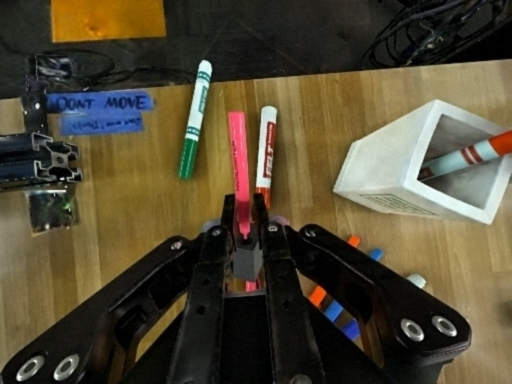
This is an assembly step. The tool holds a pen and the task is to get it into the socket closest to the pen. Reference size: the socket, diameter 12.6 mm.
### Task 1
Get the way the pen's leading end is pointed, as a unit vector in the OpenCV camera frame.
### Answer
[0.02, 0.87, 0.49]
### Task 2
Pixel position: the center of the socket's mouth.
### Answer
(245, 240)
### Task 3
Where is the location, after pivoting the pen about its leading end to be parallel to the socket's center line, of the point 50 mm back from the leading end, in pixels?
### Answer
(241, 182)
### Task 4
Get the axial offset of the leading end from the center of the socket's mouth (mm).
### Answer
1.7 mm
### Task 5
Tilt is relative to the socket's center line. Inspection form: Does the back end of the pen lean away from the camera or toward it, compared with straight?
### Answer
The back end leans 9° toward the camera.
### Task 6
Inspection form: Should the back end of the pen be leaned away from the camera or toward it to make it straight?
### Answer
The back end should be leaned 9° away from the camera.
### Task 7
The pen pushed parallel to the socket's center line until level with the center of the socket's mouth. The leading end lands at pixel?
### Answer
(245, 240)
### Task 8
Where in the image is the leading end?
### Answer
(245, 238)
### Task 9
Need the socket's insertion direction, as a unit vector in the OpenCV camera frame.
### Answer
[0.03, 0.93, 0.35]
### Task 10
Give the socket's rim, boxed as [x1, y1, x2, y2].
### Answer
[238, 236, 252, 245]
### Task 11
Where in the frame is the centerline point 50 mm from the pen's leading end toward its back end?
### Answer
(241, 186)
